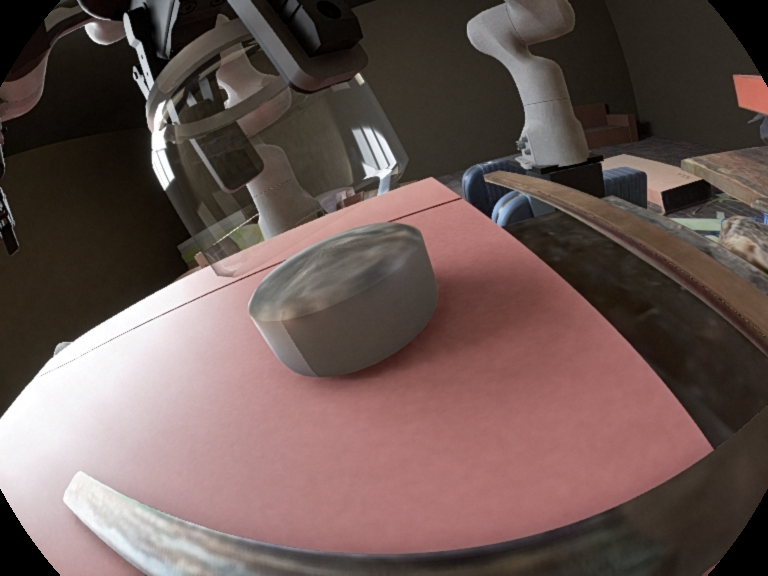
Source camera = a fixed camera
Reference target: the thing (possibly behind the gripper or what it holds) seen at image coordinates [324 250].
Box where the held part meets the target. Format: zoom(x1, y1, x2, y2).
zoom(150, 30, 470, 350)
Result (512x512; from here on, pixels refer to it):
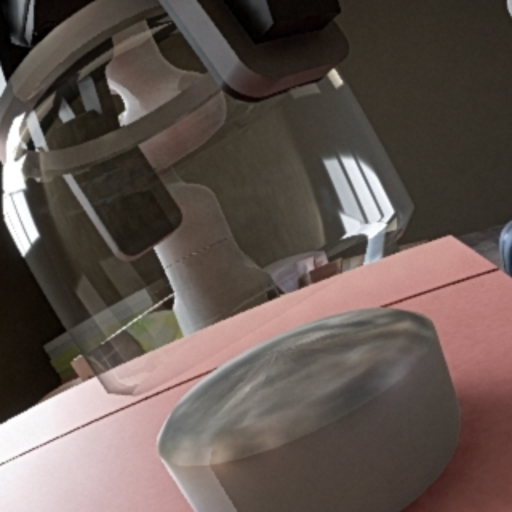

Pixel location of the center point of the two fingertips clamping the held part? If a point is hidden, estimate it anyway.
(206, 188)

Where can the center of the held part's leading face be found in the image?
(263, 304)

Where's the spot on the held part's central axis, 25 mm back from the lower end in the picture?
(206, 206)

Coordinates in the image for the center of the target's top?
(279, 352)

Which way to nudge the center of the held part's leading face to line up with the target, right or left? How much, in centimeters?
0.13 cm left

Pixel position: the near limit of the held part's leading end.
(271, 322)

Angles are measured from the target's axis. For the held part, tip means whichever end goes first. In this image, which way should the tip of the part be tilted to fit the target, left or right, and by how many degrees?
Left, 7 degrees

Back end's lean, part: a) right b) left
b

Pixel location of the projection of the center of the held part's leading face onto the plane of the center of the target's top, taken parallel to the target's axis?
(284, 351)

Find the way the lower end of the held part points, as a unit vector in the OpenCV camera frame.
[0.46, 0.80, 0.39]

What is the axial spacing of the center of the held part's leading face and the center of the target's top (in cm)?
1.19

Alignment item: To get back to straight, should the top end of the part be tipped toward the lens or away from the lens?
The top end should be tipped 4° toward the lens.

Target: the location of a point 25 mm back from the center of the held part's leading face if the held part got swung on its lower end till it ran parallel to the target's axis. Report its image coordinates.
(218, 199)

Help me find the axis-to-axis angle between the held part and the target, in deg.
8
